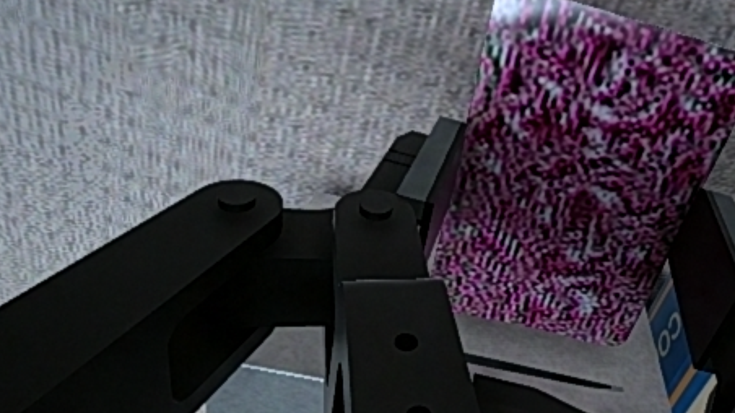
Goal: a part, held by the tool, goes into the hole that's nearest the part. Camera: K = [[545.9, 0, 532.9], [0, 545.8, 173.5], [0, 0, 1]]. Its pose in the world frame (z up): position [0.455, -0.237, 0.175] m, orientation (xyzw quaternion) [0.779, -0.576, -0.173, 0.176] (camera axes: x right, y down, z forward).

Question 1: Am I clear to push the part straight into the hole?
No. Move the part 7.8 mm closer to the camera. Then slide it straight in.
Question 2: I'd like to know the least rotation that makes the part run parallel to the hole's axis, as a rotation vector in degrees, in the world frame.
[0, 0, -1]
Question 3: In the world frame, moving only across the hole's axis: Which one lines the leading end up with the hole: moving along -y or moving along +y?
+y
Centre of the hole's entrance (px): (509, 366)
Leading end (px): (525, 327)
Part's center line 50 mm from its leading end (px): (580, 175)
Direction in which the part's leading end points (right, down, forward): [-0.26, 0.84, 0.47]
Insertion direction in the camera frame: [-0.28, 0.84, 0.47]
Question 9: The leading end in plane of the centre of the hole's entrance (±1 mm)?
No
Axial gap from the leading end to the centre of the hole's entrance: 7.9 mm
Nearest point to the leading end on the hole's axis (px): (516, 346)
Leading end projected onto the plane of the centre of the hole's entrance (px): (518, 347)
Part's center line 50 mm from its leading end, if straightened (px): (583, 176)
